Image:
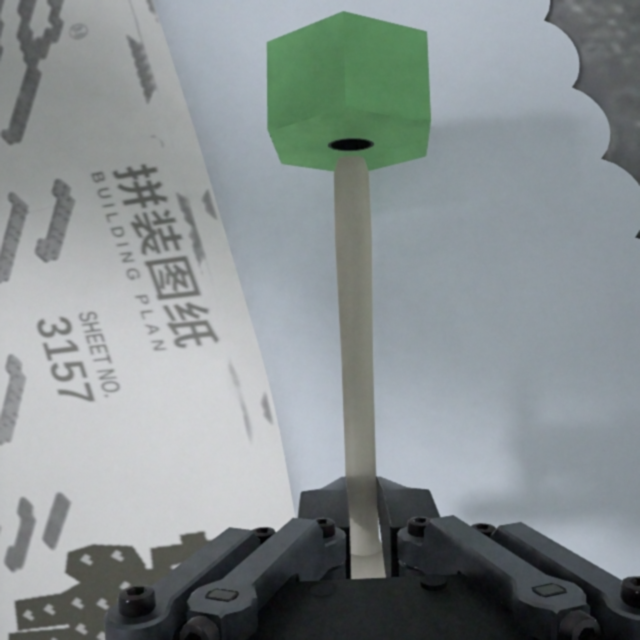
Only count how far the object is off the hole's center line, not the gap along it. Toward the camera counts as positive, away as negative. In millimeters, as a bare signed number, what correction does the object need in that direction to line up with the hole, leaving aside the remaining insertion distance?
-5.7
